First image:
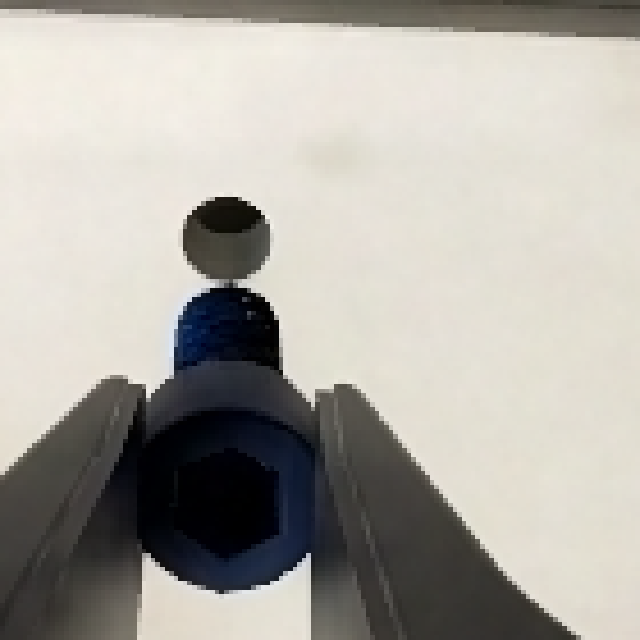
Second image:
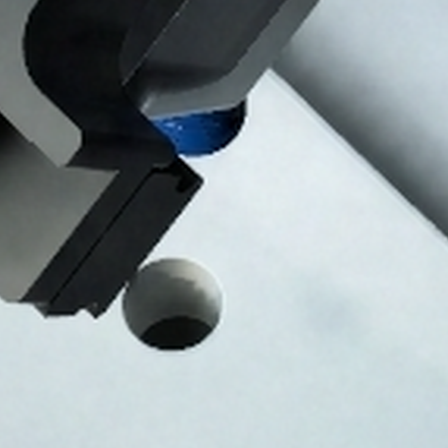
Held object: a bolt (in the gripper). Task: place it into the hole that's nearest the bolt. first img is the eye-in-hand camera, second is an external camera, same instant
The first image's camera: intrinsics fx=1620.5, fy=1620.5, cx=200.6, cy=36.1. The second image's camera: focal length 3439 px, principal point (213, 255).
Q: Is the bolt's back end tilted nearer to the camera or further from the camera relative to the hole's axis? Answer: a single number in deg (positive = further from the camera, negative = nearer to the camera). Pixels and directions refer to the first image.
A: -1

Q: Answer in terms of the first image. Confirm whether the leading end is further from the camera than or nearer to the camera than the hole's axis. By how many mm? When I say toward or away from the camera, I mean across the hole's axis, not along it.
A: 4.4 mm nearer

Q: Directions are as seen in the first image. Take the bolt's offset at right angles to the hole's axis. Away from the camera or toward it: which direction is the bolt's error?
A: Toward the camera.
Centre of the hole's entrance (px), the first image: (226, 239)
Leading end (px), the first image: (227, 330)
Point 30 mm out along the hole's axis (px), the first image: (222, 362)
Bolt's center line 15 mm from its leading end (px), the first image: (227, 412)
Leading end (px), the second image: (196, 111)
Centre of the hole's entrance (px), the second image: (172, 303)
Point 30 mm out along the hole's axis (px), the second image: (156, 163)
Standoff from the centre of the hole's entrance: 33.9 mm
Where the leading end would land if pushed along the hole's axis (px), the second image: (210, 274)
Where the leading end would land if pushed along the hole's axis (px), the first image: (231, 197)
